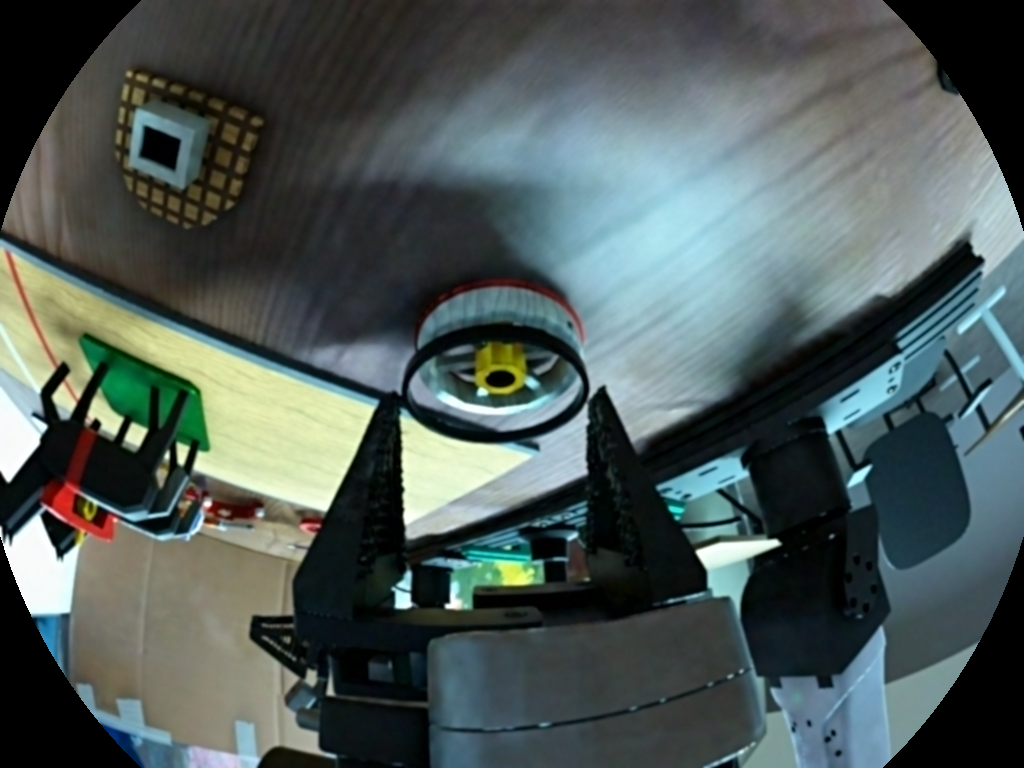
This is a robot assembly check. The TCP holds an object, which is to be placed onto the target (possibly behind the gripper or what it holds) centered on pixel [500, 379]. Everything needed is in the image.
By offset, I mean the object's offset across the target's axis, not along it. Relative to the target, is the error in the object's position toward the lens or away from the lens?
Away from the lens
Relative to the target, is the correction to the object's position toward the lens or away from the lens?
Toward the lens
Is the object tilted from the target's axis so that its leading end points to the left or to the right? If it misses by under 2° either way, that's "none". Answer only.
none
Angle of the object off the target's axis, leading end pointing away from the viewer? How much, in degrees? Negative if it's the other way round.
0
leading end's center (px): (495, 389)
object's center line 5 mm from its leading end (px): (495, 400)
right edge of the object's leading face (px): (585, 386)
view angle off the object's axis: 55°
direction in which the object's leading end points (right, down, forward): [-0.05, -0.81, 0.59]
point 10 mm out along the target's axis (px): (501, 401)
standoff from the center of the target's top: 2 mm
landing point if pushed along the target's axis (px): (495, 386)
